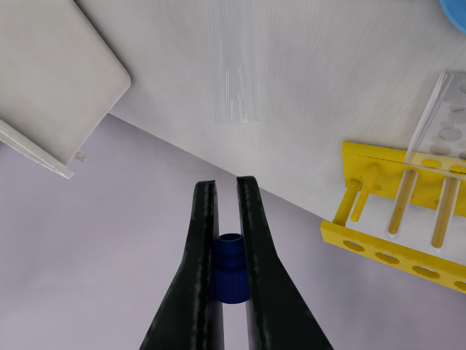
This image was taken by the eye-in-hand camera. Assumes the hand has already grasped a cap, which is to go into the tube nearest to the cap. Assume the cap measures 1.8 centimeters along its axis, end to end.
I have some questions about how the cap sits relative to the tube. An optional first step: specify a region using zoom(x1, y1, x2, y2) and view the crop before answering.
zoom(100, 70, 340, 310)
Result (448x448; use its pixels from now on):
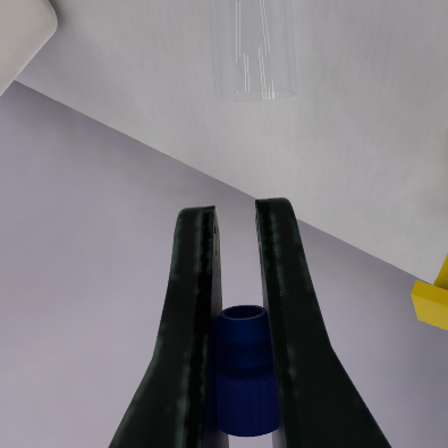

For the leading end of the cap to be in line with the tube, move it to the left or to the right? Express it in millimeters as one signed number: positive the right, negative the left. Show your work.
Leading end at (243, 312), tube at (256, 96)
Gap along the axis ≈ 33.5 mm
Pushed straight in, it lands at (228, 104)
Its miss has a component of 27.8 px to the left
Scale that way ≈ 6.68 px/mm
Offset = 27.8 / 6.68 = 4.2 mm
Answer: 4.2

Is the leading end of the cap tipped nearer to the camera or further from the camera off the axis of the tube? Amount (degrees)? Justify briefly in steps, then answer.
Leading end at (243, 312)
10 mm back along its center line: (247, 371)
If it were straight, that would be at (247, 371)
The difference has a component of 0.4 px further from the camera
At about 2.59 px/mm, that's 0.4 / 2.59 = 0.2 mm
Its back end leans asin(0.2 / 10) = 1° that way, so its leading end points nearer to the camera
Answer: 1° nearer

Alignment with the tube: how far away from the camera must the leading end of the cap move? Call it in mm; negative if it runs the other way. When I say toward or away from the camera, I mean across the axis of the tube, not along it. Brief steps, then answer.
Leading end at (243, 312), tube at (256, 96)
Gap along the axis ≈ 33.5 mm
Pushed straight in, it lands at (228, 104)
Its miss has a component of 6.2 px further from the camera
Scale that way ≈ 0.77 px/mm
Offset = 6.2 / 0.77 = 8.1 mm
Answer: -8.1

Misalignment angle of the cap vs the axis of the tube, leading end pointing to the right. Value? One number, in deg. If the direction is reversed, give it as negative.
0

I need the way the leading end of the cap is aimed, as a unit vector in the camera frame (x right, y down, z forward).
[-0.07, -0.99, -0.09]

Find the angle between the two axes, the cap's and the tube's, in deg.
1
